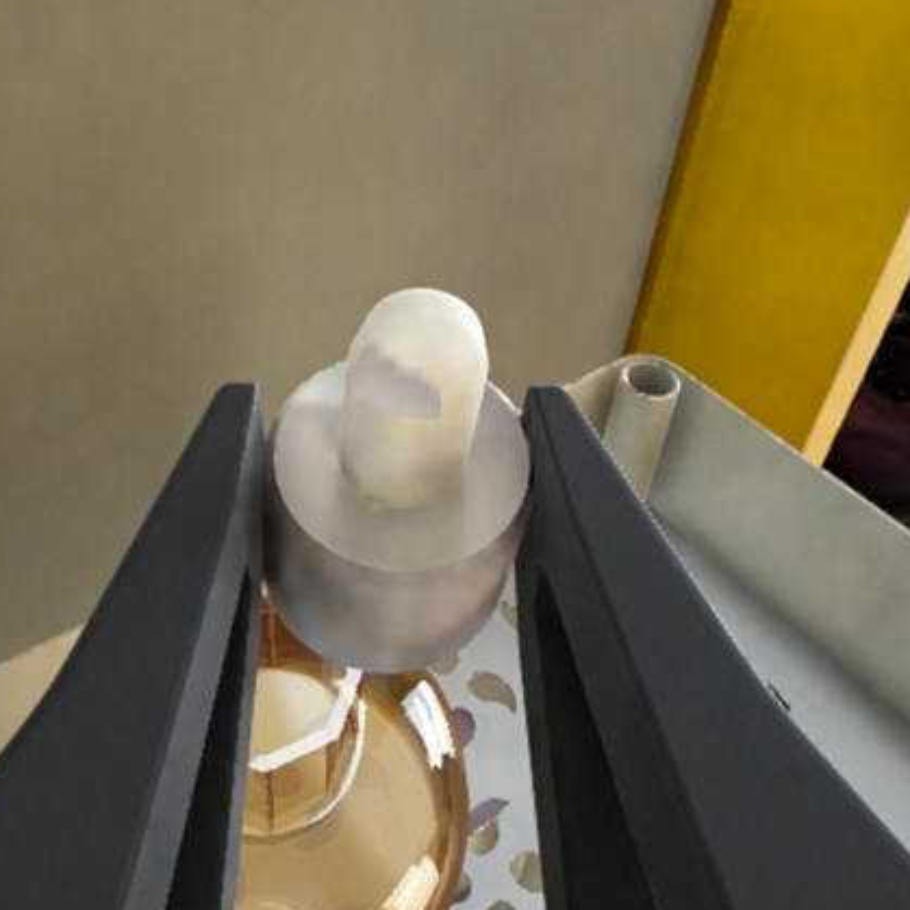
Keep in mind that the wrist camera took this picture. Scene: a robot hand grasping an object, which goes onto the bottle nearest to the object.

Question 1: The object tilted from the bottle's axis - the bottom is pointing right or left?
right

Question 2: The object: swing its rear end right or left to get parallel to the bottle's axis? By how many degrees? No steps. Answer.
2 deg right

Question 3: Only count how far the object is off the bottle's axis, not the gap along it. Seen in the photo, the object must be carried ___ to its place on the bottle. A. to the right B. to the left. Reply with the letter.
B

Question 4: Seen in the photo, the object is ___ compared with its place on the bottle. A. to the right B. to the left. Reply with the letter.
A

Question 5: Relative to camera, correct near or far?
Near

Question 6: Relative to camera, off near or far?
Far

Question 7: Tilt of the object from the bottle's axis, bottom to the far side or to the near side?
far side

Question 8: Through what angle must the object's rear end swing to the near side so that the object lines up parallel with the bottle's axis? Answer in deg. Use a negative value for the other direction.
-12

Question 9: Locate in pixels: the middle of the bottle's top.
(267, 673)

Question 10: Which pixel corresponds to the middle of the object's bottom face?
(384, 547)

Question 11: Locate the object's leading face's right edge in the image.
(508, 546)

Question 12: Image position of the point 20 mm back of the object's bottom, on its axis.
(390, 434)

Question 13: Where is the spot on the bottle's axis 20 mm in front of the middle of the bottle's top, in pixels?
(261, 550)

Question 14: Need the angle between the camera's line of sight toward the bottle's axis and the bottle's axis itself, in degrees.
32

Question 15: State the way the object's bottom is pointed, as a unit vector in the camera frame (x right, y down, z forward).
[0.00, 0.67, 0.74]

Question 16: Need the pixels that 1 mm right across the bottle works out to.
9.6

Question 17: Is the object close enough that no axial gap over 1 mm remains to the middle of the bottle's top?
no

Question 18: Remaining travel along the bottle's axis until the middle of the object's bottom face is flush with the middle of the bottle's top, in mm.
15.3 mm

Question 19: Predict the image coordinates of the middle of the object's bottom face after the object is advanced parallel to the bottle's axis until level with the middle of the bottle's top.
(377, 638)

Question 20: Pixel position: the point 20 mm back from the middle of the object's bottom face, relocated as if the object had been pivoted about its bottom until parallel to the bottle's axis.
(395, 396)
